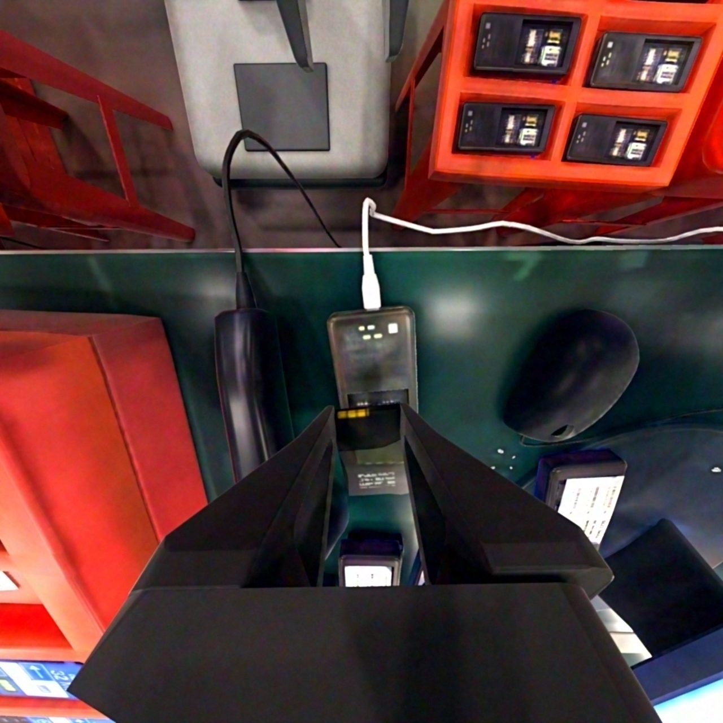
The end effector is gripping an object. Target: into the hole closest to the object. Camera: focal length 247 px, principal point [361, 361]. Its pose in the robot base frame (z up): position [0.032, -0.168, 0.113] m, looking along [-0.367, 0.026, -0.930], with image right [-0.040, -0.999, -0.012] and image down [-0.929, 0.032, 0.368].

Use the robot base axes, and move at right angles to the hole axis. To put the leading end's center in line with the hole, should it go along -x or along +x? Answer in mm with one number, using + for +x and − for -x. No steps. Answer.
-8.5
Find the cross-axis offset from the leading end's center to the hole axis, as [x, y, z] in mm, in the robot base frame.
[-8.5, -6.5, 0.0]
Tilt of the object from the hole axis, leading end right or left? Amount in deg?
0 deg
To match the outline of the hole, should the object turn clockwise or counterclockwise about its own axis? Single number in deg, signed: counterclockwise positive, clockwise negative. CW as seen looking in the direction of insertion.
-1
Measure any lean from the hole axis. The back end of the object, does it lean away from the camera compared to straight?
Yes
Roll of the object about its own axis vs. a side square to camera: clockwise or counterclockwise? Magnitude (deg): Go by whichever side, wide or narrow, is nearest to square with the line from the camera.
counterclockwise, 5 deg
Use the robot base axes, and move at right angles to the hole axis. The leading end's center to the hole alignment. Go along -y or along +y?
-y
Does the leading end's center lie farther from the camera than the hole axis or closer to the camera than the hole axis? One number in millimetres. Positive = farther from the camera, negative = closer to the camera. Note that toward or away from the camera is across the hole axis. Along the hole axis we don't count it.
-8.8
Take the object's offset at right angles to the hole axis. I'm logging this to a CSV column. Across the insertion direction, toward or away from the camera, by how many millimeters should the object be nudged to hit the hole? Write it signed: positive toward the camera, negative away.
-8.8
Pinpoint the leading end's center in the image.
[371, 445]
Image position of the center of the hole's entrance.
[381, 430]
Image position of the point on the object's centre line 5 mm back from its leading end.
[371, 453]
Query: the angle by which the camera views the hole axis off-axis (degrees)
37 deg
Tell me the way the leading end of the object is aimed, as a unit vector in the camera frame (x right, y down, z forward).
[0.01, -0.46, 0.89]
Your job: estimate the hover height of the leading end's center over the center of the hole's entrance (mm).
23.9 mm
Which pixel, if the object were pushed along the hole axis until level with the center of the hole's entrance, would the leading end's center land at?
[370, 419]
